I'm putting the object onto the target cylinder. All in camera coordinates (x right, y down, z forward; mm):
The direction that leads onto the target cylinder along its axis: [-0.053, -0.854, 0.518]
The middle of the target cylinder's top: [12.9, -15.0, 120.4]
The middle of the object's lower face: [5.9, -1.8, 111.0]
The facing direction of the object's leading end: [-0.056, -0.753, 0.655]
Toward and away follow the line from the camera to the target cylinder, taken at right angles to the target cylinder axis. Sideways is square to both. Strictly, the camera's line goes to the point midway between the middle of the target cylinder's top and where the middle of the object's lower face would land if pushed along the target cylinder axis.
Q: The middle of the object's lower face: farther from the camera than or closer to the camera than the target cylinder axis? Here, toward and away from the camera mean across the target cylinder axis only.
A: Closer
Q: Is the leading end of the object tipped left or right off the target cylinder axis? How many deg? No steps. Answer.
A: Left, 2°
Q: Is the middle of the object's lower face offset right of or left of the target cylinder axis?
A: Left
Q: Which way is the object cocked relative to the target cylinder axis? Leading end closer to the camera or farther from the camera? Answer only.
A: Farther
